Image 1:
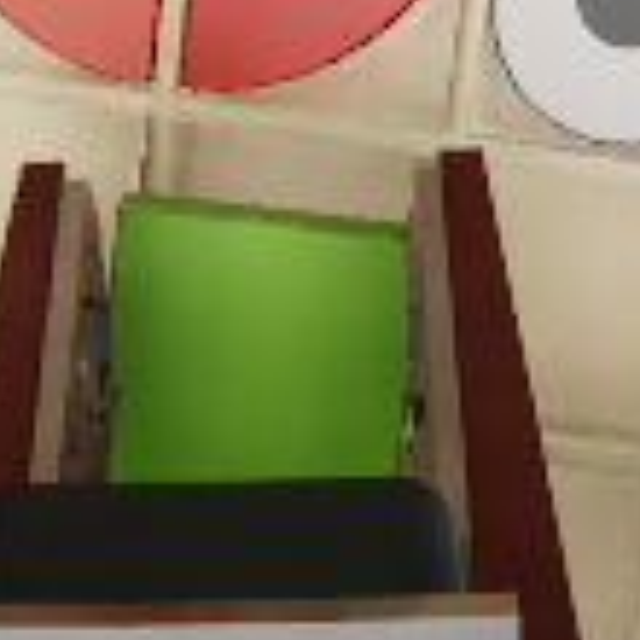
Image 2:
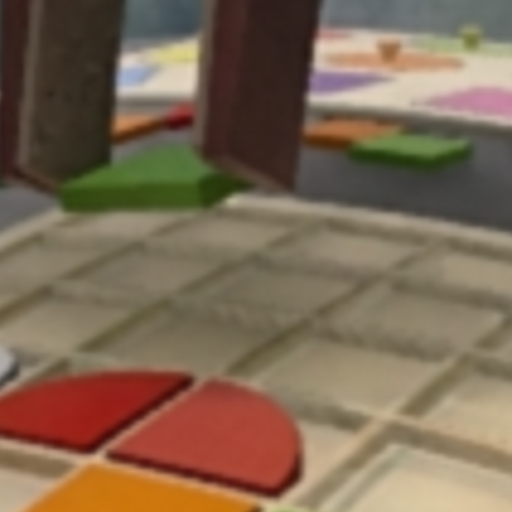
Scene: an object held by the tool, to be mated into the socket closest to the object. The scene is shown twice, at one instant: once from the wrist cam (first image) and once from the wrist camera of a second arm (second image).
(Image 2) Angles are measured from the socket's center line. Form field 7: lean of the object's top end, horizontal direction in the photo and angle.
Left, 4°
